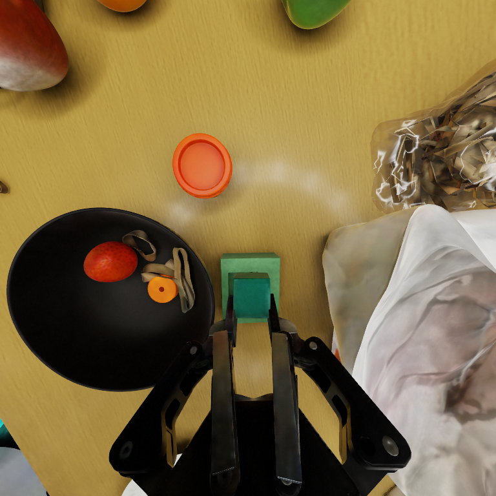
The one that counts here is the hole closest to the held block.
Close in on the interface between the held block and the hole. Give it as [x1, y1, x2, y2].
[190, 230, 290, 330]
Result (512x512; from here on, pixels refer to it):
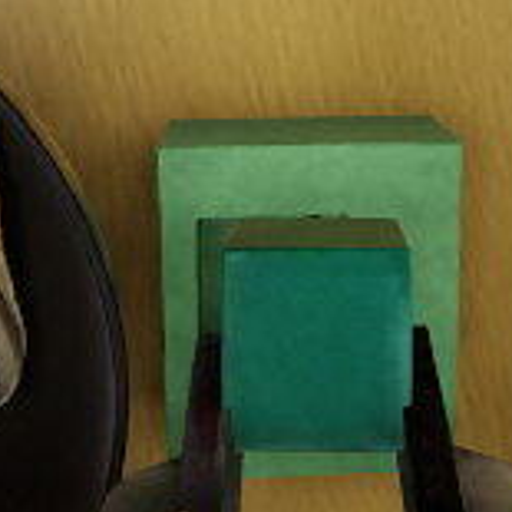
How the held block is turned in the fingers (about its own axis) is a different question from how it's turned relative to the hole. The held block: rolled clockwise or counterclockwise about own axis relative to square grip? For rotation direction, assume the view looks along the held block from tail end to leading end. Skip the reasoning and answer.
clockwise
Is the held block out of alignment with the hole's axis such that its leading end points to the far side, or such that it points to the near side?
far side
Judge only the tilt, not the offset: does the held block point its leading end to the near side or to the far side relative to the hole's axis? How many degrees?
far side, 6 degrees
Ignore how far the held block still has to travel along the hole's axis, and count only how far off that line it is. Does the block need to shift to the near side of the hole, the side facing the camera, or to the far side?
far
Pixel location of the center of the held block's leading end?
(317, 305)
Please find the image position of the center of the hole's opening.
(273, 296)
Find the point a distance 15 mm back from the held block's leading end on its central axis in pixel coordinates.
(315, 333)
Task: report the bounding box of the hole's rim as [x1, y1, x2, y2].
[194, 213, 350, 377]
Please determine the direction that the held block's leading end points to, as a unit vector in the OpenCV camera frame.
[0.05, -0.07, 1.00]
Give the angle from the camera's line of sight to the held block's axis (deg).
18 degrees
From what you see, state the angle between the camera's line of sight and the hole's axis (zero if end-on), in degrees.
23 degrees
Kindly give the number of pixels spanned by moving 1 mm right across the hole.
4.6
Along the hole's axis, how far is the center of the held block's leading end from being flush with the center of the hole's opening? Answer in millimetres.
24.1 mm
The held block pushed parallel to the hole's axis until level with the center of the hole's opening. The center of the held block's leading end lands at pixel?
(308, 261)
